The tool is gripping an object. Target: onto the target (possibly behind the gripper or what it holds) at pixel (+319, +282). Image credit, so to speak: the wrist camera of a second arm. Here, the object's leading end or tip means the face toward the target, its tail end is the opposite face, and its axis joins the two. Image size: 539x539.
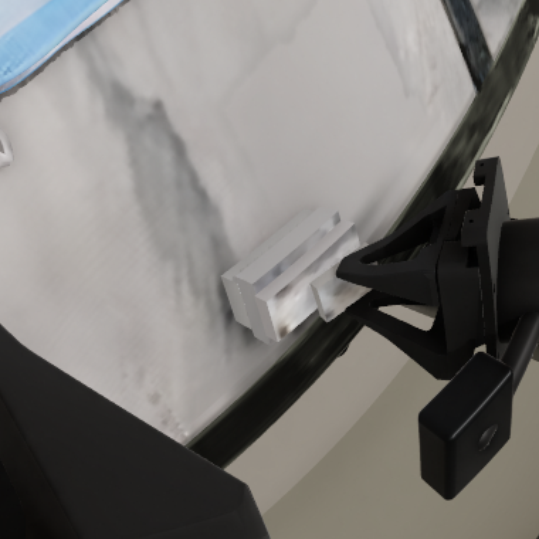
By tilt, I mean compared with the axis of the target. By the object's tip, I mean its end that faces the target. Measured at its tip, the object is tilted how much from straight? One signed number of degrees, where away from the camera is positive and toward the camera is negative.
+10°
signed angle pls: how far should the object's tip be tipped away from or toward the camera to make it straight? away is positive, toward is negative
-10°
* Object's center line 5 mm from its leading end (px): [347, 282]
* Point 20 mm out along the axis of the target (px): [341, 291]
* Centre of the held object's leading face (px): [343, 279]
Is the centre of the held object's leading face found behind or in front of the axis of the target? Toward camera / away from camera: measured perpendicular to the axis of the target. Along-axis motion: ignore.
Behind
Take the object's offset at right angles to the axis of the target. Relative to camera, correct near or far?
Near
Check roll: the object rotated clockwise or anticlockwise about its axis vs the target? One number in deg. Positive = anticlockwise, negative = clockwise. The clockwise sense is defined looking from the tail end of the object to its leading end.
3
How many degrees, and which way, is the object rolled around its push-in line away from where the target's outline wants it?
3° counterclockwise.
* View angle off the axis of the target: 48°
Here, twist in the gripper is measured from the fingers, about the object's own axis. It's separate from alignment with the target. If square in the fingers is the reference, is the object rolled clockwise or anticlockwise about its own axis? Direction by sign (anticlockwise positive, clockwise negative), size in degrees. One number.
1
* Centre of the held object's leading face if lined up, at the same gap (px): [327, 285]
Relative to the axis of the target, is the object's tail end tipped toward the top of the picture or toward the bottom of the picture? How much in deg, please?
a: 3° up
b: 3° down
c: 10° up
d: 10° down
d
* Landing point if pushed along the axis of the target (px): [335, 276]
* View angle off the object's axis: 40°
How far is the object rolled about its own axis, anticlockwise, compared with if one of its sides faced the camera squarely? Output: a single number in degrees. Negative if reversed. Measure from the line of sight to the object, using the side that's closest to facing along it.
-29
